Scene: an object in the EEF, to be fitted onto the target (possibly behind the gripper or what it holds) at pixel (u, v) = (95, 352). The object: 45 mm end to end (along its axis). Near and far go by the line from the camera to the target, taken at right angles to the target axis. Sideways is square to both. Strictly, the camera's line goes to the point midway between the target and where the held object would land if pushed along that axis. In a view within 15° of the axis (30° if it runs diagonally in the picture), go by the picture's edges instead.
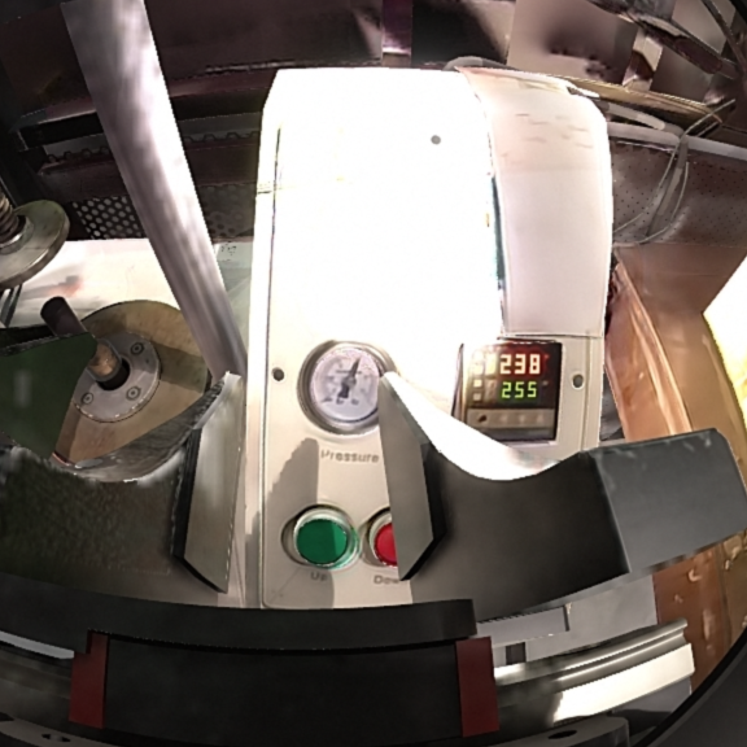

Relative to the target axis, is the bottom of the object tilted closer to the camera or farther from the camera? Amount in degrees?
Closer, 6 degrees
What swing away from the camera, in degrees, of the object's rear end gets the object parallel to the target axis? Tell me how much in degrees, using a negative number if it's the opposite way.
-6
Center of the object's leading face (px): x=86, y=352
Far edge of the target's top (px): x=87, y=342
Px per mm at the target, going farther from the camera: 1.1
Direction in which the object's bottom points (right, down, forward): [0.12, 0.64, 0.76]
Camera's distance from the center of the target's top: 31.9 cm
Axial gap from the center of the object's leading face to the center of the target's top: 5 mm
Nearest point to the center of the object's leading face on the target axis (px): x=91, y=348
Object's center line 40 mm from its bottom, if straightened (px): x=57, y=316
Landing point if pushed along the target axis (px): x=89, y=357
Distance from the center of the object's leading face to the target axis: 5 mm
